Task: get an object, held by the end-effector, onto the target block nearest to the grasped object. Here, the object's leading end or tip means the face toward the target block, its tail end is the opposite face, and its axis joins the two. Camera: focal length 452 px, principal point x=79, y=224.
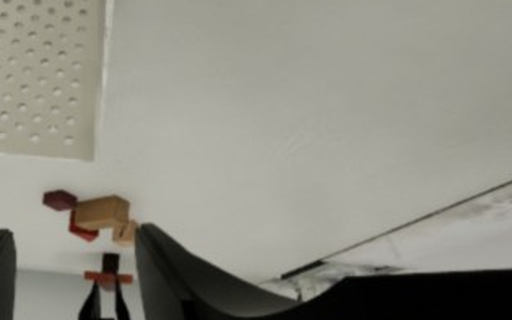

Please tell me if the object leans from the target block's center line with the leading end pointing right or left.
left

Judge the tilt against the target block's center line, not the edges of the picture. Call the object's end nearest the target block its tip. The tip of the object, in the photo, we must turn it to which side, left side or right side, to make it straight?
right

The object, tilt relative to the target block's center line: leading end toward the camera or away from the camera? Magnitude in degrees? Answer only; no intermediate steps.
away, 2 degrees

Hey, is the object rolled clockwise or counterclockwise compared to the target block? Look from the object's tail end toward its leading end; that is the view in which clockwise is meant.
counterclockwise

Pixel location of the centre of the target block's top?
x=109, y=271

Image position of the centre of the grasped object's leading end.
x=109, y=279

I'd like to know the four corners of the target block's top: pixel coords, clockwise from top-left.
x=101, y=268, x=118, y=270, x=117, y=273, x=101, y=271

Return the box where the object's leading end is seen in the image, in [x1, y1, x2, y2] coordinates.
[95, 273, 121, 284]

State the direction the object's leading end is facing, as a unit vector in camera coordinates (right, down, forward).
[0.01, -0.95, 0.32]

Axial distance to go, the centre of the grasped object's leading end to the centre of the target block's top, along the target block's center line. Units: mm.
Unclear at this size: probably 0 to 29 mm. A closer look would help.

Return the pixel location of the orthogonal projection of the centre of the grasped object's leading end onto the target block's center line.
x=109, y=279

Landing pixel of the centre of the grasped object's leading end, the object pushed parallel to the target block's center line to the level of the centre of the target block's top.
x=109, y=270
